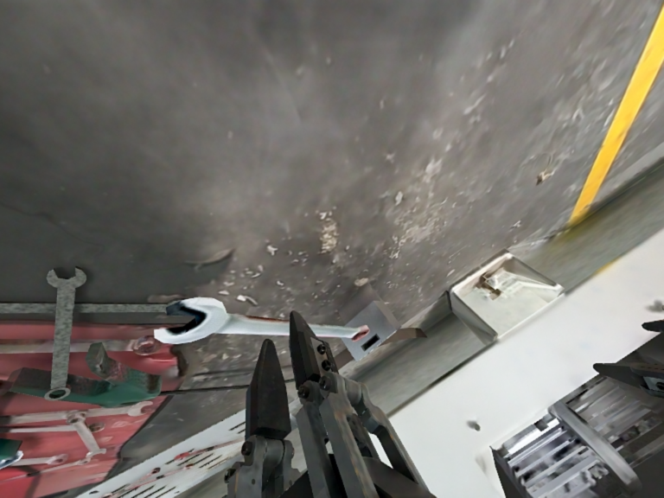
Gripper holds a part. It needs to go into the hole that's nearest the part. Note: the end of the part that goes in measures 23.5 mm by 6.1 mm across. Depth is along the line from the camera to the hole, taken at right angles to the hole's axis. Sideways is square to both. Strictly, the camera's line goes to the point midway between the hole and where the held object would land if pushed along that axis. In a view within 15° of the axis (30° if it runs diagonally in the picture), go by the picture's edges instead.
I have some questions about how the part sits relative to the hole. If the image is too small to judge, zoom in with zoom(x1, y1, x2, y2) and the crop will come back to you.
zoom(290, 280, 390, 380)
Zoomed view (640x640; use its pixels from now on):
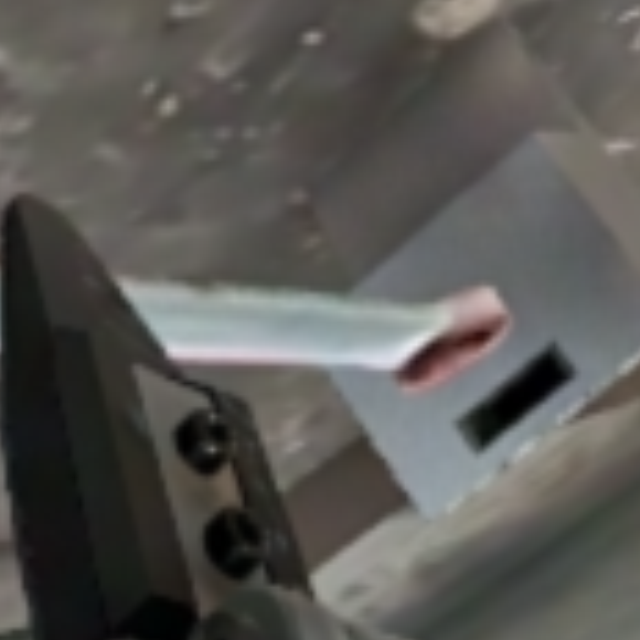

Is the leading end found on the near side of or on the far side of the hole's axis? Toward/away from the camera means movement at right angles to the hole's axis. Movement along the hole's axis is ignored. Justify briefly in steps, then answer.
Leading end at [474, 341], hole at [515, 399]
Gap along the axis ≈ 35.2 mm
Pushed straight in, it lands at [528, 319]
Its miss has a component of 45.9 px to the near side
Scale that way ≈ 4.58 px/mm
Offset = 45.9 / 4.58 = 10.0 mm
Final answer: Near side

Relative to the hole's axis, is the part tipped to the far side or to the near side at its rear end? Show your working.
Leading end at [474, 341]
50 mm back along its center line: [344, 333]
If it were straight, that would be at [374, 382]
The difference has a component of 10.0 px to the far side
At about 5.78 px/mm, that's 10.0 / 5.78 = 1.7 mm
Its rear end leans asin(1.7 / 50) = 2° that way, so its leading end points to the near side
Final answer: Far side

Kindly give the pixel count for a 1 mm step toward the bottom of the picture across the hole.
5.3

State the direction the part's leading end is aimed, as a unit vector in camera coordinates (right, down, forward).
[0.53, 0.31, 0.79]
